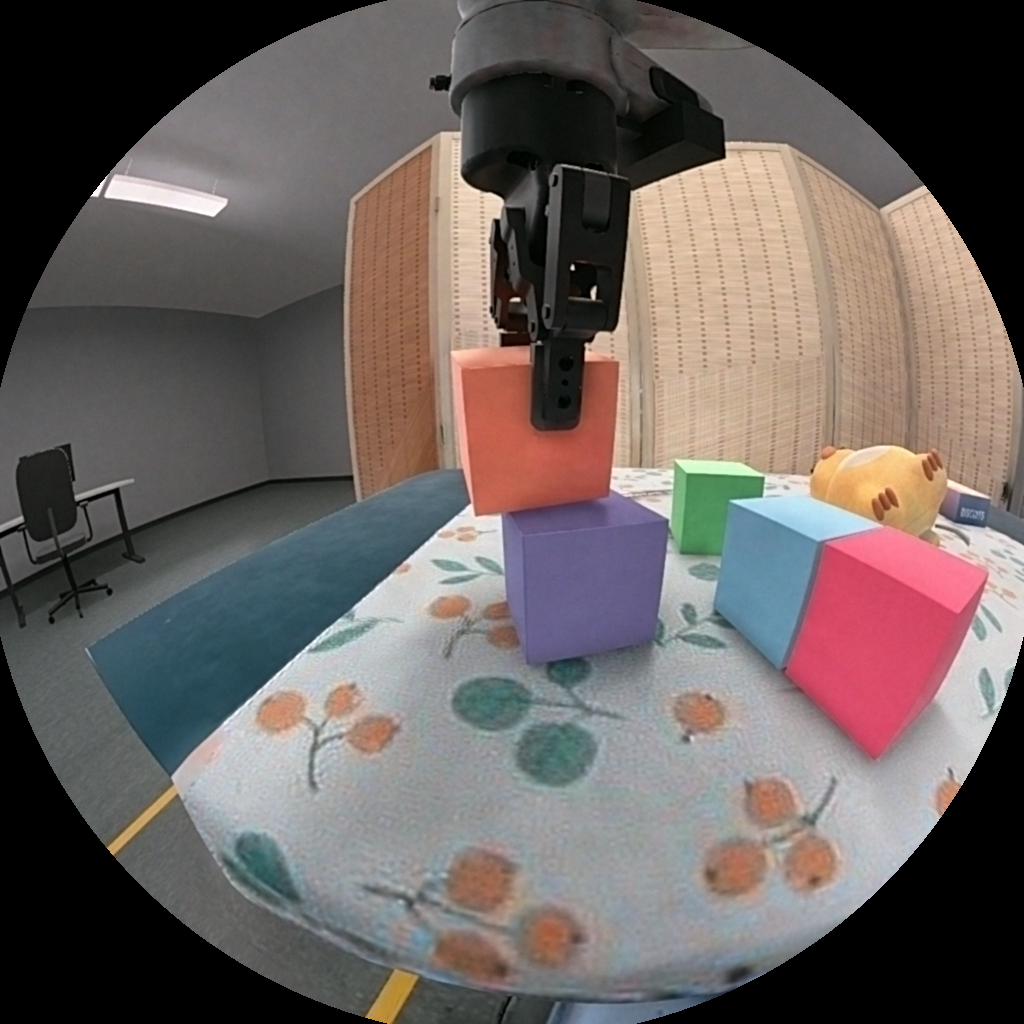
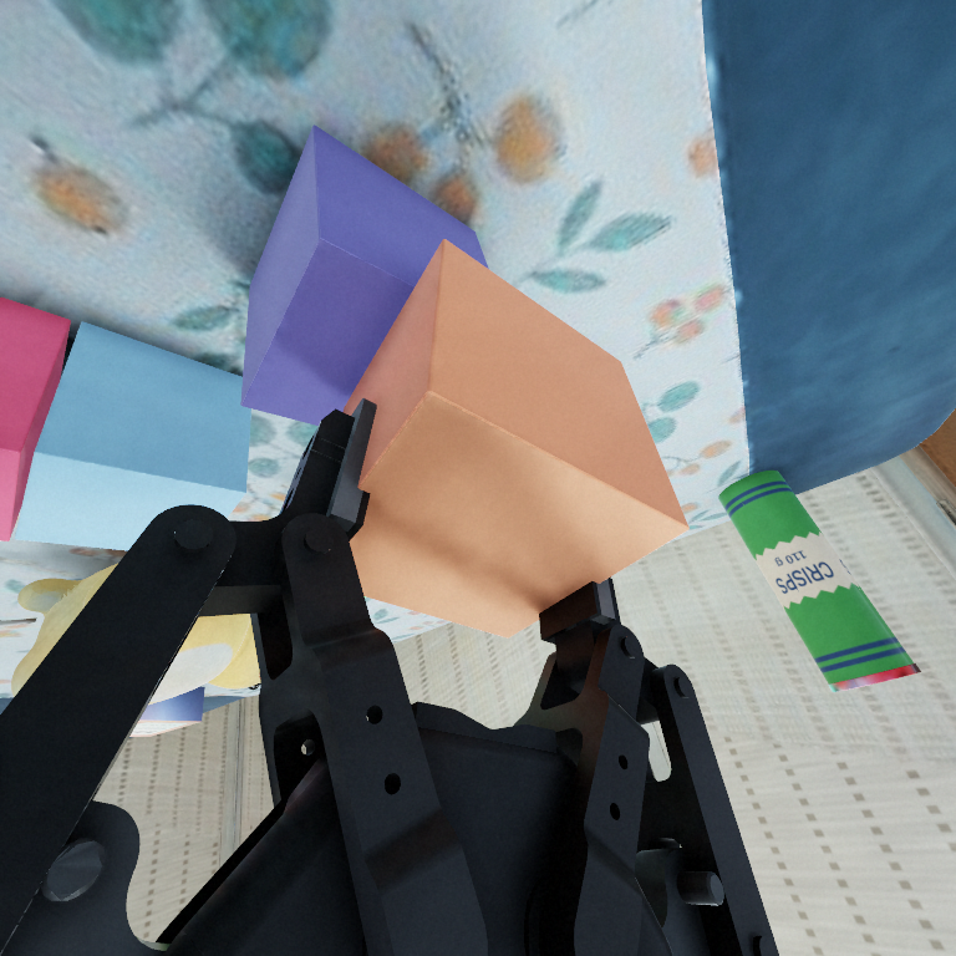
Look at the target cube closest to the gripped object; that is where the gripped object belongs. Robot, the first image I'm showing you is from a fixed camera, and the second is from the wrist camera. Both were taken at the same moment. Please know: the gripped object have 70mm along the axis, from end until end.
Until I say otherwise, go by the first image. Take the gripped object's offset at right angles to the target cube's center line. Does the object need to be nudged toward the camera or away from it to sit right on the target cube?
Toward it
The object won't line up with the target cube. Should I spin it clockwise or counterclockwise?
Spin it 3° clockwise.
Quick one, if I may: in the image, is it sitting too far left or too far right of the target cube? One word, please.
left
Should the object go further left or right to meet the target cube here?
right
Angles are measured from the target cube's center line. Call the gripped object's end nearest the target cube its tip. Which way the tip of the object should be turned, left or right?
It should be turned to the right.
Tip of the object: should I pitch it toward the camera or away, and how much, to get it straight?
Toward, 16°
